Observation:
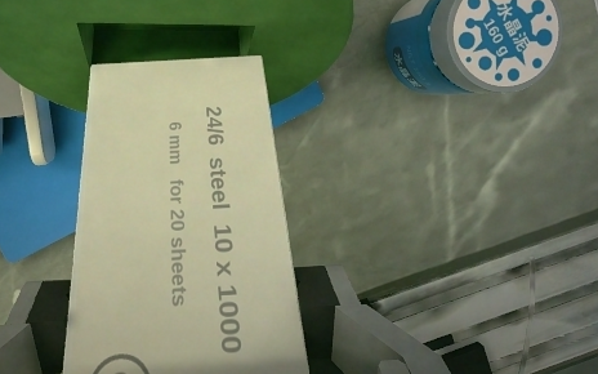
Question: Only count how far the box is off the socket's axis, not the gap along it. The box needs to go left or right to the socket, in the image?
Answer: Left
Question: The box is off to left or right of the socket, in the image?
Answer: Right
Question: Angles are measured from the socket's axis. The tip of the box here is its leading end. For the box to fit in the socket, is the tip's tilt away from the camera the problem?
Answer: Yes
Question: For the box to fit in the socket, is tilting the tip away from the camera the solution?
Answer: No
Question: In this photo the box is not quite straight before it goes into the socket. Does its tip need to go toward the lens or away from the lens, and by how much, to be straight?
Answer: Toward the lens, 6°
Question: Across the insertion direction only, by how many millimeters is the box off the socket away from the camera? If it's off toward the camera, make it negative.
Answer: +7 mm
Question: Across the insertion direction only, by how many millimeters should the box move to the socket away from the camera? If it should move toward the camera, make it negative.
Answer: -7 mm
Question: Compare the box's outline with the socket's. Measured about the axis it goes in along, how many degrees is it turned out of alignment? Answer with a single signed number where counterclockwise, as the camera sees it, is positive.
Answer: +5 degrees
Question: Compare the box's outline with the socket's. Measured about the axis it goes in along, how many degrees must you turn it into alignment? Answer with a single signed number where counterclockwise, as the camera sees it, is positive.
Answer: -5 degrees
